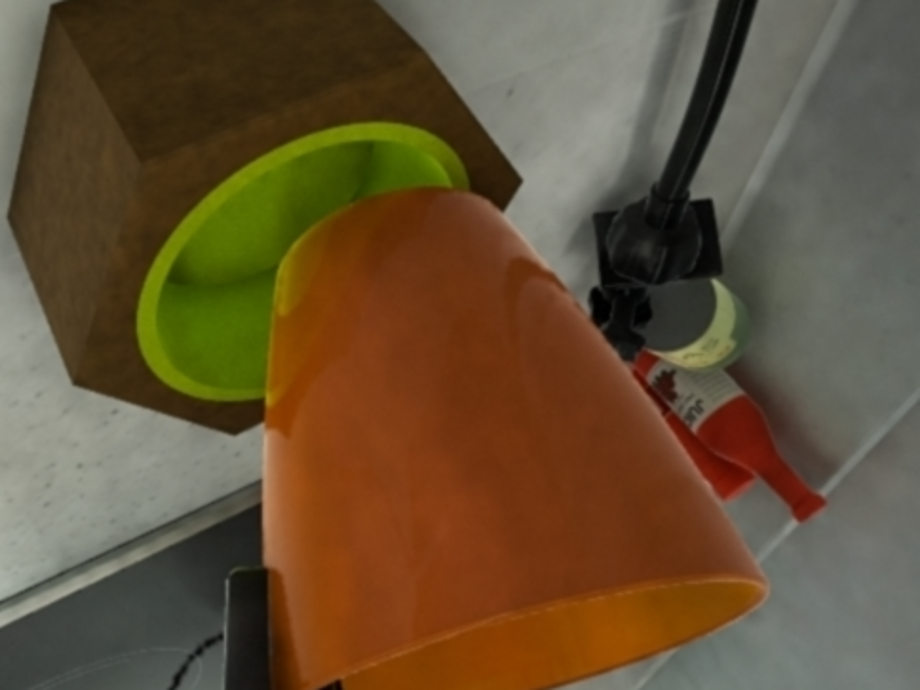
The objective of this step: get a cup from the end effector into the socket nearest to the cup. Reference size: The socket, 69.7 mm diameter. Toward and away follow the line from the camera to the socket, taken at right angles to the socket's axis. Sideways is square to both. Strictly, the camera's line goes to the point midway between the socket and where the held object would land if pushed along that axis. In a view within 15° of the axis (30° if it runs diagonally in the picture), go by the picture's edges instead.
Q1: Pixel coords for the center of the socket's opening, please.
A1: (314, 277)

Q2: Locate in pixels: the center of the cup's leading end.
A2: (392, 264)

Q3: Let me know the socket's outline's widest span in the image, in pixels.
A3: 335 px

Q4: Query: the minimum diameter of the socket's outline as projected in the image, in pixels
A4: 199 px

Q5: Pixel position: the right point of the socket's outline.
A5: (450, 180)

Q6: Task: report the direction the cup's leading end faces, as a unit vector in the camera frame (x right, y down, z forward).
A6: [-0.21, -0.81, 0.55]

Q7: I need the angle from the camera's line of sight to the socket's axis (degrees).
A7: 54.0 degrees

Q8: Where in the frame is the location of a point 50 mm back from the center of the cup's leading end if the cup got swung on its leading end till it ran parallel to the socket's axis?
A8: (536, 454)

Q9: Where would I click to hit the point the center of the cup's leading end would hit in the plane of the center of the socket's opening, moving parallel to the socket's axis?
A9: (374, 241)

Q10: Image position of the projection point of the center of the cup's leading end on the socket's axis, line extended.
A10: (330, 301)

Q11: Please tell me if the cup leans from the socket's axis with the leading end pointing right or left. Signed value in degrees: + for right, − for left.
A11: 16.1

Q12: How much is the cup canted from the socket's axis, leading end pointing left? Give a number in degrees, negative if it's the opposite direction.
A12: -16.1
